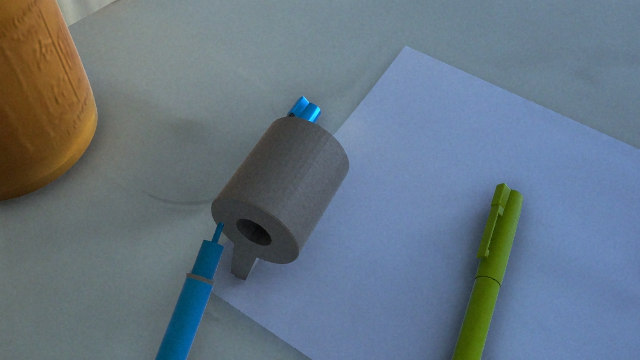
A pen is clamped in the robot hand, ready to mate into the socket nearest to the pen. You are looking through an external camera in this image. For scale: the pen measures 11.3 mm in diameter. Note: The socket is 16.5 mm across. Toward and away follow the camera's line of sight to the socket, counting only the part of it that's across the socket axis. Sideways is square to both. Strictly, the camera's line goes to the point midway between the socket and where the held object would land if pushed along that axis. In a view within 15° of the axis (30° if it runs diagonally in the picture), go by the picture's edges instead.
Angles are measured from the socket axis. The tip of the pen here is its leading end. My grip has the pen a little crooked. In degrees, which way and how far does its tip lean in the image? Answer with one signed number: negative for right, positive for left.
14.6°
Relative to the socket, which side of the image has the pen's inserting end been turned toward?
Left
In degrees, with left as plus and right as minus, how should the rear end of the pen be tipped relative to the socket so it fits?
+14.6°
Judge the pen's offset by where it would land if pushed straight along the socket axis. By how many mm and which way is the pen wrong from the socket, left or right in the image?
13 mm left
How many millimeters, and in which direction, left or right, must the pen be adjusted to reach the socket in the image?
13 mm, right
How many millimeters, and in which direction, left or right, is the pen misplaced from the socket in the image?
13 mm, left
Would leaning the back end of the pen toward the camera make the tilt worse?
No
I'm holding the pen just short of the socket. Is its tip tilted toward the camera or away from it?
Toward the camera.
